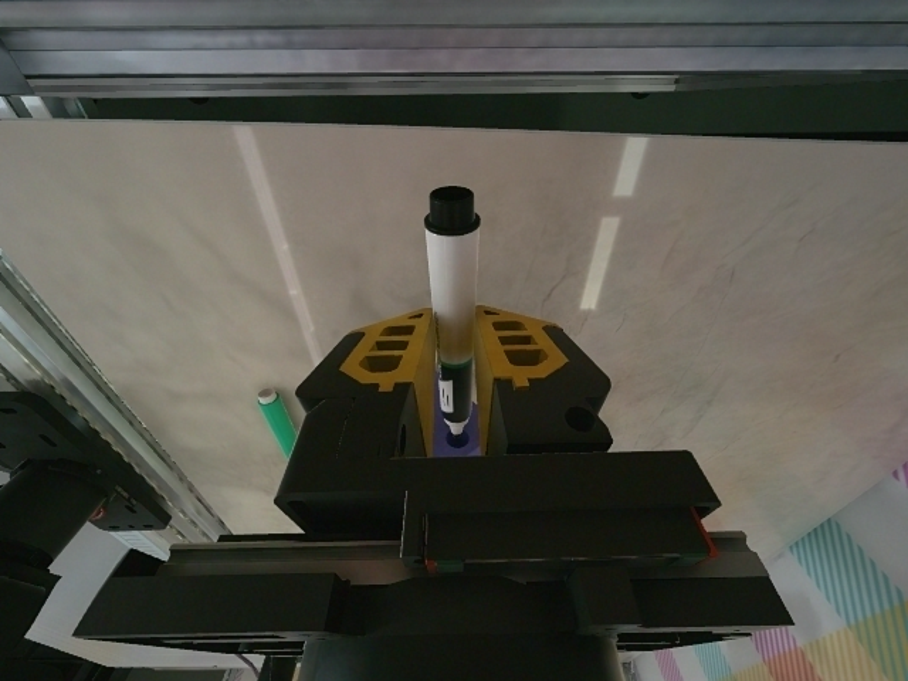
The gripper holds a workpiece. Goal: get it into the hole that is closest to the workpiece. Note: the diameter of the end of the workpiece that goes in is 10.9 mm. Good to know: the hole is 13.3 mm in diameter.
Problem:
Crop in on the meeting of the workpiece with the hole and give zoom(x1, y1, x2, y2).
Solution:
zoom(380, 360, 530, 510)
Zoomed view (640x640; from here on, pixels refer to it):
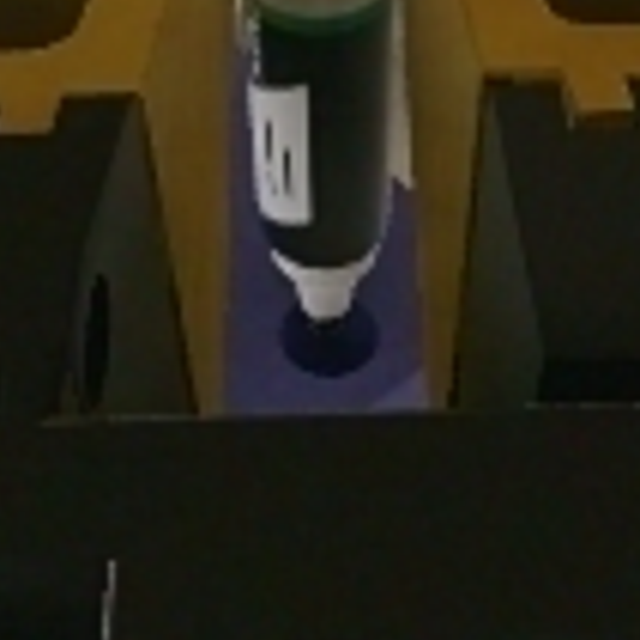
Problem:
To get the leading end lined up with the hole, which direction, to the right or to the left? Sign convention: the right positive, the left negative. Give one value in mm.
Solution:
0.3
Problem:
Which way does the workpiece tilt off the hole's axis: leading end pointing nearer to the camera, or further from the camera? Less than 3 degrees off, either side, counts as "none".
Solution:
Further
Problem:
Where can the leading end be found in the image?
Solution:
(326, 328)
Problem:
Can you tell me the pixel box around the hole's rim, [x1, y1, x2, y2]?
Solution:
[279, 294, 379, 377]
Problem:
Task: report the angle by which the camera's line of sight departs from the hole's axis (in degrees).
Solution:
37 degrees
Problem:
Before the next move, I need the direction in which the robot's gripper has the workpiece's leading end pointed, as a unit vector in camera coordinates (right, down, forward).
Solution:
[0.02, 0.72, 0.69]
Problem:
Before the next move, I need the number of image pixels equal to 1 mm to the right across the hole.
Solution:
7.5
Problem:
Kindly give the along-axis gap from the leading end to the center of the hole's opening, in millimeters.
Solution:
0.9 mm
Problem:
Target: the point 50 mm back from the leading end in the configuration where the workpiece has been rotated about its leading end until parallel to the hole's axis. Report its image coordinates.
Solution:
(327, 41)
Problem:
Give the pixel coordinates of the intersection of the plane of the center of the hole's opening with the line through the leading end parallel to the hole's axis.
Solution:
(326, 333)
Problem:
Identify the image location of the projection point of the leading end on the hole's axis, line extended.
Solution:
(329, 329)
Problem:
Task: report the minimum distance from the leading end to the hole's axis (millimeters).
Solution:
0.4 mm
